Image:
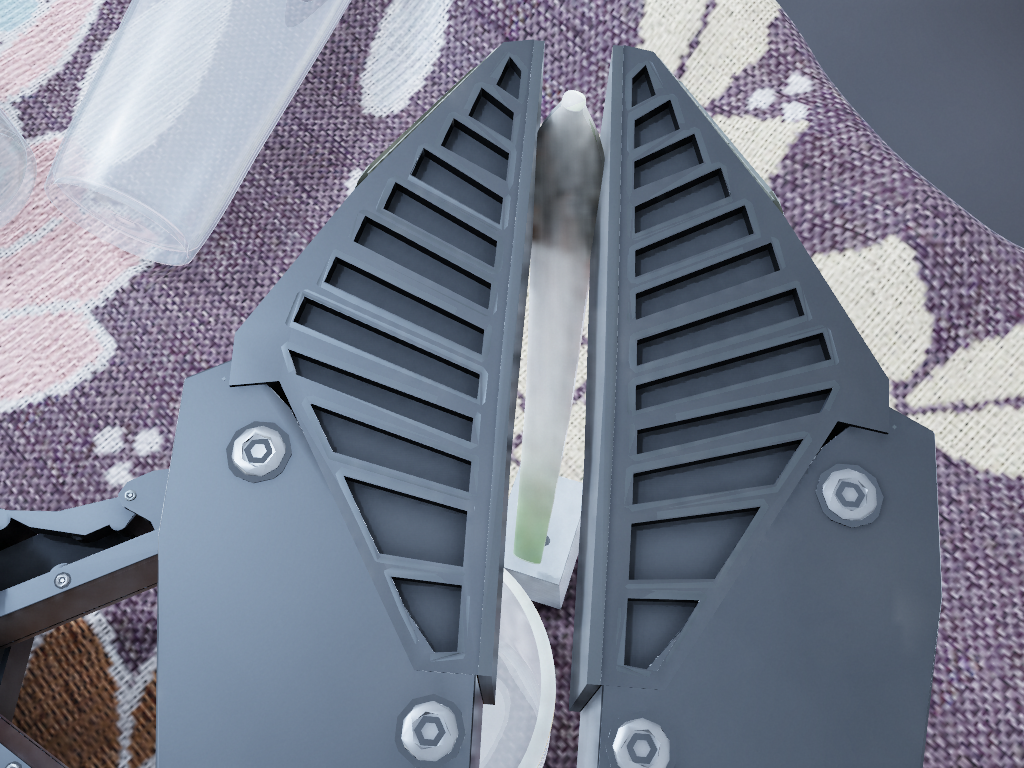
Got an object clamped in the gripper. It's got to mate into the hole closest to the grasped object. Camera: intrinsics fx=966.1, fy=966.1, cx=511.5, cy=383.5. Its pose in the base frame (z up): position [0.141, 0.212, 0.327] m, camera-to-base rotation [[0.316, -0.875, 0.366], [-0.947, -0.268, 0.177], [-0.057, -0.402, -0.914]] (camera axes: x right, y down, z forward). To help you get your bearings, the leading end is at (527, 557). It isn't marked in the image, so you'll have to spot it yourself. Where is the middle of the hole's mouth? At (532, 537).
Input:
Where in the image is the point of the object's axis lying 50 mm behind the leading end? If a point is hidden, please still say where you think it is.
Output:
(532, 509)

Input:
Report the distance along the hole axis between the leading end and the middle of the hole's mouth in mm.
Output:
Hard to tell from nearly end-on: probably 7 to 38 mm. A side view would settle it.

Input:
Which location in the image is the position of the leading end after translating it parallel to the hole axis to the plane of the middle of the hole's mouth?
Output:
(528, 567)

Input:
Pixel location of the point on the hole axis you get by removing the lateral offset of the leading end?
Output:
(531, 526)

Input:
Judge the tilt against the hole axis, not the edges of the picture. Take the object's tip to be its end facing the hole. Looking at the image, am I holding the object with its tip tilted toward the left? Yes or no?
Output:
Yes

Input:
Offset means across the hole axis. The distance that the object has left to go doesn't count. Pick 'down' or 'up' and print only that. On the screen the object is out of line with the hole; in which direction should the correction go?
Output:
up

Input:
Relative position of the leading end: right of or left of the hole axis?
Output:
left

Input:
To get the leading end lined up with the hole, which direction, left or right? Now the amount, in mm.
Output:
right, 1.3 mm

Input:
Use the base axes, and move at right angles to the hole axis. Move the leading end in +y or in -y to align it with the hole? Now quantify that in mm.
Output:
+y, 1.7 mm

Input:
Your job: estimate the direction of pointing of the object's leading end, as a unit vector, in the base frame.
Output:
[-0.02, 0.06, -1.00]

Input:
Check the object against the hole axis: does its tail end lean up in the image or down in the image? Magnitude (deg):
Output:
down, 0.2°
